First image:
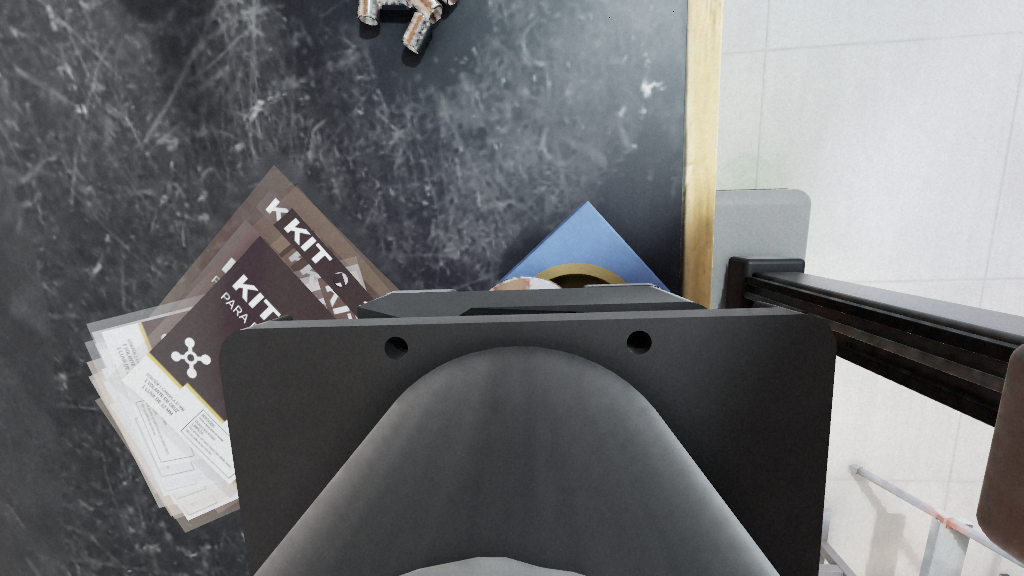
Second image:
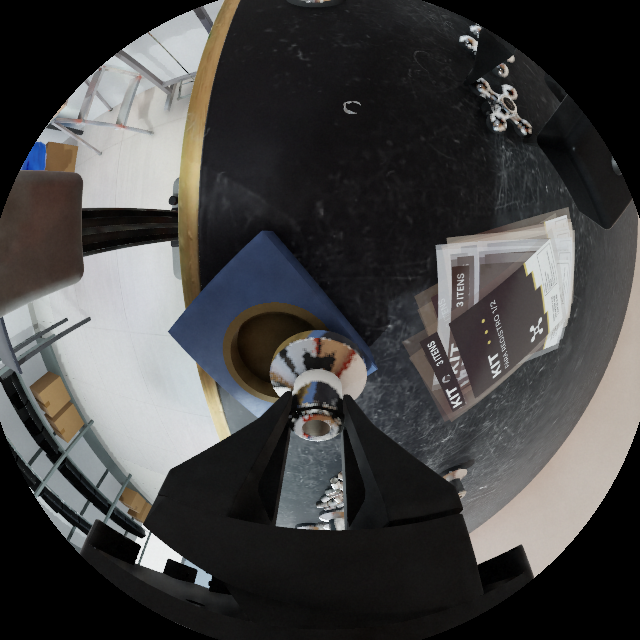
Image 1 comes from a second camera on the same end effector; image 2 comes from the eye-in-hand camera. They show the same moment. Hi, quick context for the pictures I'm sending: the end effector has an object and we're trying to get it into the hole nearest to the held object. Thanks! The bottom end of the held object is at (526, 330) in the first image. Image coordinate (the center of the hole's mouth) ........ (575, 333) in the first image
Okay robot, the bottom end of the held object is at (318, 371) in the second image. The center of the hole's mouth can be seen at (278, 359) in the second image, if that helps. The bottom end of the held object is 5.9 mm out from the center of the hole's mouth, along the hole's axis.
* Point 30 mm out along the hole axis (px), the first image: (581, 352)
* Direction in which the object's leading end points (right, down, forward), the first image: [0.06, -0.09, 0.99]
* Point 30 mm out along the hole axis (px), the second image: (269, 389)
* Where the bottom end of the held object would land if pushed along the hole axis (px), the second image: (318, 366)
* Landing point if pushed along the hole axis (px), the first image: (527, 327)

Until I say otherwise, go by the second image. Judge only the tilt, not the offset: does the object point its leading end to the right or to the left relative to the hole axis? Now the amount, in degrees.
1° right

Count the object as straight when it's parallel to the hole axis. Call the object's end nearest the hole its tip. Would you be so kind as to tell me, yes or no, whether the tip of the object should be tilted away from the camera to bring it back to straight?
Yes

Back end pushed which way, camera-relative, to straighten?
Toward the camera.
